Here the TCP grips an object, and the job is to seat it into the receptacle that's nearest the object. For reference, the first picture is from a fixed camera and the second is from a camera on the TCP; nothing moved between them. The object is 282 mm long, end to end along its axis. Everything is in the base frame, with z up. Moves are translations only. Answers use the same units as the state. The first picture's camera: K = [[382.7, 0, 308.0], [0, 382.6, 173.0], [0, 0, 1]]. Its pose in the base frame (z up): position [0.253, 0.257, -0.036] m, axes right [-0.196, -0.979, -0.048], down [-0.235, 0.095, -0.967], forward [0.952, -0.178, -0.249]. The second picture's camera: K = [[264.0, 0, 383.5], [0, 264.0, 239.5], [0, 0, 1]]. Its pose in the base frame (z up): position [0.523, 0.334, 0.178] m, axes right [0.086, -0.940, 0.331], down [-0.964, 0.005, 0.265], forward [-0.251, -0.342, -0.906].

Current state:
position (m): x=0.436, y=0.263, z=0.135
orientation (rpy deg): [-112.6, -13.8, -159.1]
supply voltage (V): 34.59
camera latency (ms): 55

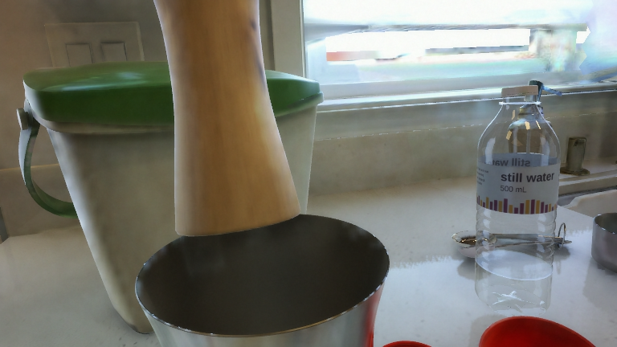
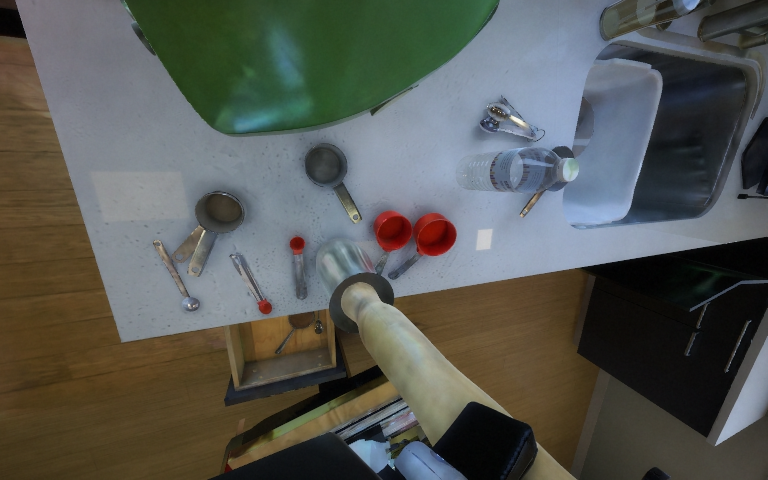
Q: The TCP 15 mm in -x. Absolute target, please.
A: x=0.421, y=0.263, z=0.135
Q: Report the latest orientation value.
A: [-112.6, -13.8, -159.1]
